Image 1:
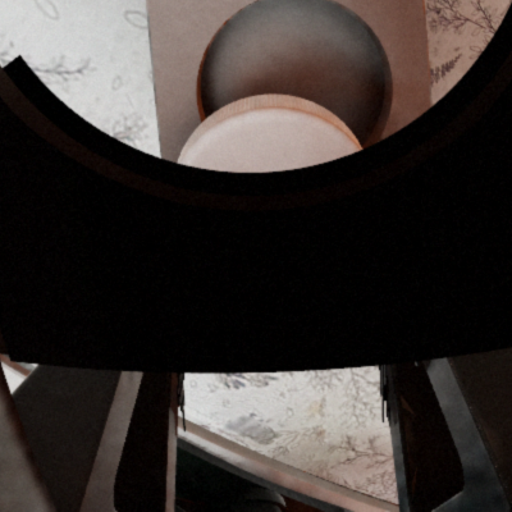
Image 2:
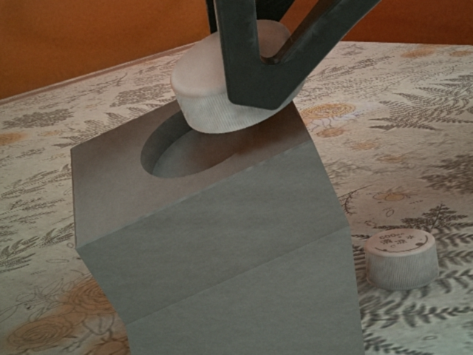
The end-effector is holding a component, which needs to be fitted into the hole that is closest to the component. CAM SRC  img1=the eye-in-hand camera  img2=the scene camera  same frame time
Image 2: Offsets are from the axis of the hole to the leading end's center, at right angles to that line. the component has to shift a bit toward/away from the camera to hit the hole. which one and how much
away, 7.7 mm

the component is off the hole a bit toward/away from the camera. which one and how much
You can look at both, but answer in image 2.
toward, 7.7 mm

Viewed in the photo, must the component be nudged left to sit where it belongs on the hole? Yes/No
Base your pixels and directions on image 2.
Yes

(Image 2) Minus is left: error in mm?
17.9 mm
